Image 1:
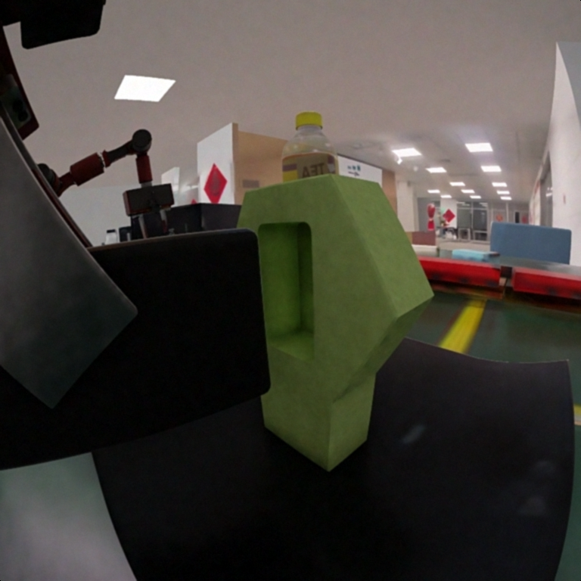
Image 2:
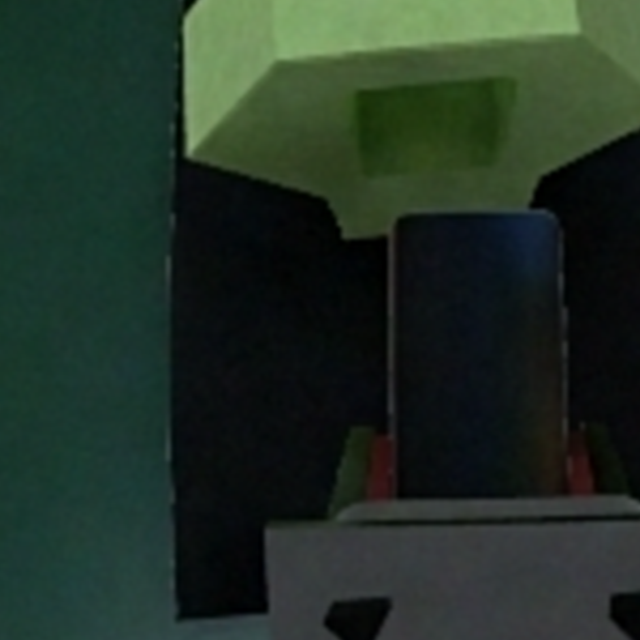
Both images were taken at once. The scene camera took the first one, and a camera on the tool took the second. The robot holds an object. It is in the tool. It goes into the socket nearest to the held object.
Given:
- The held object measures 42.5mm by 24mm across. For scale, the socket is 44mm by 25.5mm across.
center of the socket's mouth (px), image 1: (284,291)
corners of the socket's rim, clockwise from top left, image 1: (257,223), (310,221), (314,365), (265,343)
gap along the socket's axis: 1.81 cm
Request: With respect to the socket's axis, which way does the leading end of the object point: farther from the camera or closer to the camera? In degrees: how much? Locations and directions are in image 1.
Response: 5° closer
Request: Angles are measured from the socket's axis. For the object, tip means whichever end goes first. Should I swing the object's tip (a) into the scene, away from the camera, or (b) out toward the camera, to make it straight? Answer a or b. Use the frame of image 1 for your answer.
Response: a
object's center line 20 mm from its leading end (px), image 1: (174,325)
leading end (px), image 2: (473,239)
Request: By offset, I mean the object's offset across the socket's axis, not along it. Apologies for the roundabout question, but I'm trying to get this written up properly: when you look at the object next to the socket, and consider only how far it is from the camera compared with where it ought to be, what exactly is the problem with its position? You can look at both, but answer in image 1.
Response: It's too close to the camera
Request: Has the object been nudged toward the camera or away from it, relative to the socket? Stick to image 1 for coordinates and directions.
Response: Toward it
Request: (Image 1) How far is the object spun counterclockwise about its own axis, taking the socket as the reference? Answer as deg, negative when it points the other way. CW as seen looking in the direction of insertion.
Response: 1
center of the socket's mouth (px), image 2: (431,132)
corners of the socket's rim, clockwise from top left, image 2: (339,92), (519,75), (503,165), (362,179)
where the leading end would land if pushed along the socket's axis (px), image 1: (294,294)
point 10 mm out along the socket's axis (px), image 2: (437,192)
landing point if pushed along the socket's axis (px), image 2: (461,130)
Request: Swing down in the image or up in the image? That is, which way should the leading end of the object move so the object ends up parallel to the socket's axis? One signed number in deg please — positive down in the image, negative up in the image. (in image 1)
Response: -1
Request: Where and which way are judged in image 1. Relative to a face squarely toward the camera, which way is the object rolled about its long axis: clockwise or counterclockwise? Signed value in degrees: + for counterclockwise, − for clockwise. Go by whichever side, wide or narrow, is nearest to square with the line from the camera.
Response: -18
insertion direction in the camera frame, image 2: [-0.11, -0.99, 0.12]
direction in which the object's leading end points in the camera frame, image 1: [0.80, -0.18, 0.57]
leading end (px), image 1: (245,308)
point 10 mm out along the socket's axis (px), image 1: (259,298)
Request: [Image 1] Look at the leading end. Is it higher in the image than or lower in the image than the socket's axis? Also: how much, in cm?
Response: 0.18 cm lower
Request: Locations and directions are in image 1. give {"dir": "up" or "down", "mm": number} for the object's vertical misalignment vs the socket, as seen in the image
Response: {"dir": "down", "mm": 1.8}
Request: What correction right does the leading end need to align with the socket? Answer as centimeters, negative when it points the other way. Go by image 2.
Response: -0.49
